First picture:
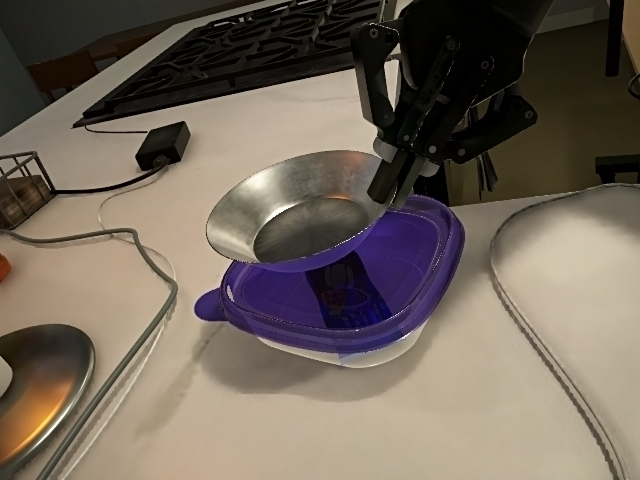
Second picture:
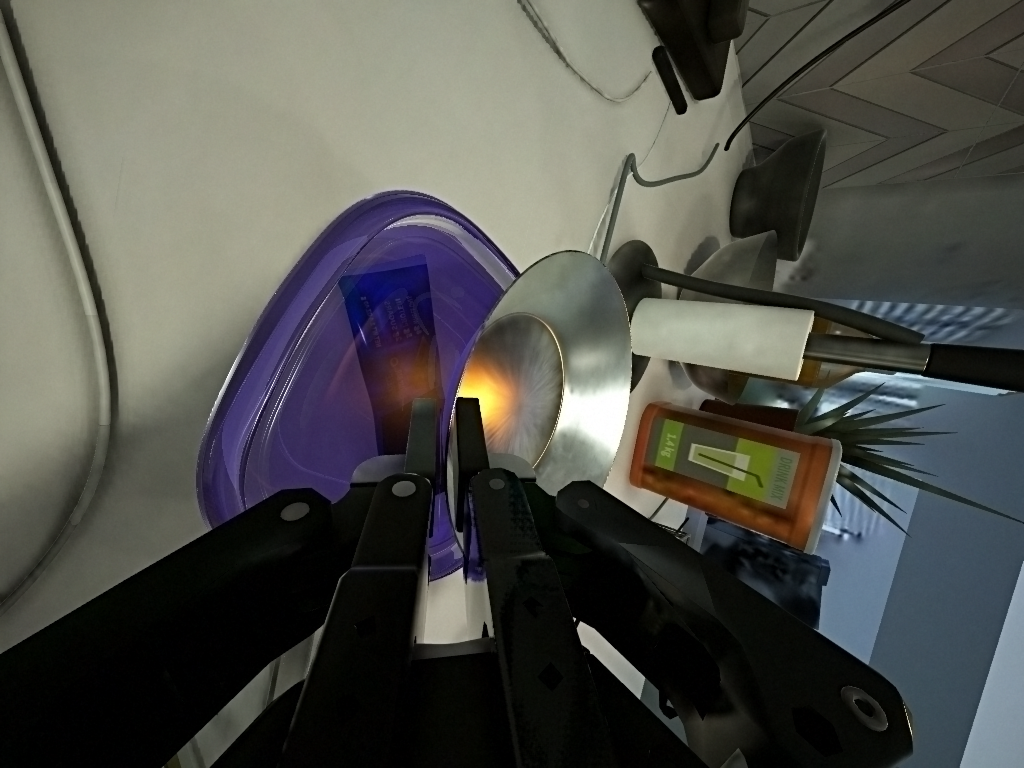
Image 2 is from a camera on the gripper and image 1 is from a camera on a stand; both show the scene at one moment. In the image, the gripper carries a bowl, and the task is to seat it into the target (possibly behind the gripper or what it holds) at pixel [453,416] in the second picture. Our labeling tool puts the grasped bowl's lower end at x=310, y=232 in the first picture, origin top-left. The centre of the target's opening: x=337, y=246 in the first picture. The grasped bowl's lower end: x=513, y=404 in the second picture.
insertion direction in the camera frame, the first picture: [0.25, 0.80, 0.55]
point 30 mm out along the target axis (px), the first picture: x=328, y=213
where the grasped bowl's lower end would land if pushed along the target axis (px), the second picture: x=477, y=393
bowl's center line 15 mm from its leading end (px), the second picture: x=540, y=412
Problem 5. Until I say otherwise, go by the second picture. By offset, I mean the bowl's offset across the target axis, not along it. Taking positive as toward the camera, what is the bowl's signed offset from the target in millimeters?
-10.3 mm
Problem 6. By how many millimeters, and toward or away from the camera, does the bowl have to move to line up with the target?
10.3 mm toward the camera.
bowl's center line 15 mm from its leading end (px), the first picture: x=304, y=215
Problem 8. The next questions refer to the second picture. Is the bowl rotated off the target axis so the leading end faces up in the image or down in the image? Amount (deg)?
1° down
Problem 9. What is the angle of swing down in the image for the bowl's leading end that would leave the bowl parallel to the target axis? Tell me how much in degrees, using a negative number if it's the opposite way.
-1
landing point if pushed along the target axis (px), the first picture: x=319, y=258
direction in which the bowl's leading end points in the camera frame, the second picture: [-0.78, -0.18, 0.60]
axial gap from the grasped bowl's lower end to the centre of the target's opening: 23.9 mm
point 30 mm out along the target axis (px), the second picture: x=500, y=434
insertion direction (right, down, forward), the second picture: [-0.77, -0.21, 0.61]
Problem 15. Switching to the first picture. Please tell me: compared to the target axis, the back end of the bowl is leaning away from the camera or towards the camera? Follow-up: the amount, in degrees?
1° towards
